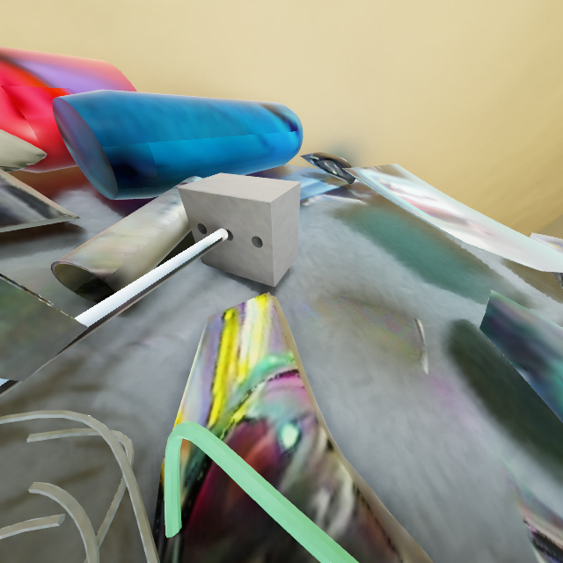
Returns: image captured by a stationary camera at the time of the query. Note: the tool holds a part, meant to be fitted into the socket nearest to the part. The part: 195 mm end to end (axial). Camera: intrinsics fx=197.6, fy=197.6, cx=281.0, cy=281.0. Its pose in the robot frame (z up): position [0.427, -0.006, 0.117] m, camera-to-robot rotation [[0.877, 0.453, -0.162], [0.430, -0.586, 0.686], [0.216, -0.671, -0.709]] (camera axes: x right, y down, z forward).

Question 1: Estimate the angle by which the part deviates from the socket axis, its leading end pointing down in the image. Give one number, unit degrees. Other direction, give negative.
0
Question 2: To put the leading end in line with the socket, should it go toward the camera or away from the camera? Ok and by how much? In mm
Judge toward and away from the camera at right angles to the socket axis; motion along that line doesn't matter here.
toward, 1 mm
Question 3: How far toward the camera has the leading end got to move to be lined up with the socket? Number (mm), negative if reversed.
1
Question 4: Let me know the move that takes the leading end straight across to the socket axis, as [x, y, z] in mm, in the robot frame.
[2.7, 0.0, -0.5]
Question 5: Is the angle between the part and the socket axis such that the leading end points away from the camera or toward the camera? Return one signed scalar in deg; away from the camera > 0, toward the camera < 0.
2
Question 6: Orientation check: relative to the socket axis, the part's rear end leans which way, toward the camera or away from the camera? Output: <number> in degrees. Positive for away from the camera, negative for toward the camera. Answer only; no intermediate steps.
-2
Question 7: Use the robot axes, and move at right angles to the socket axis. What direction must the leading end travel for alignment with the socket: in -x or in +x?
+x
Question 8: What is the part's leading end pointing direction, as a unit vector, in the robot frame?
[-0.02, 1.00, -0.03]
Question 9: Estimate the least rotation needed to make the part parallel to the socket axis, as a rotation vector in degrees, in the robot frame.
[2, 0, -1]
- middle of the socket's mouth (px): (228, 235)
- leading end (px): (224, 233)
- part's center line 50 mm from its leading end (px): (165, 272)
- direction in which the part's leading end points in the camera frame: [0.40, -0.57, 0.71]
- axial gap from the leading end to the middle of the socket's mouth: 1 mm
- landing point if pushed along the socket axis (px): (224, 232)
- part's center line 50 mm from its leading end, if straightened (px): (164, 273)
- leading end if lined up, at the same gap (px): (227, 235)
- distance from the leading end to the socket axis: 3 mm
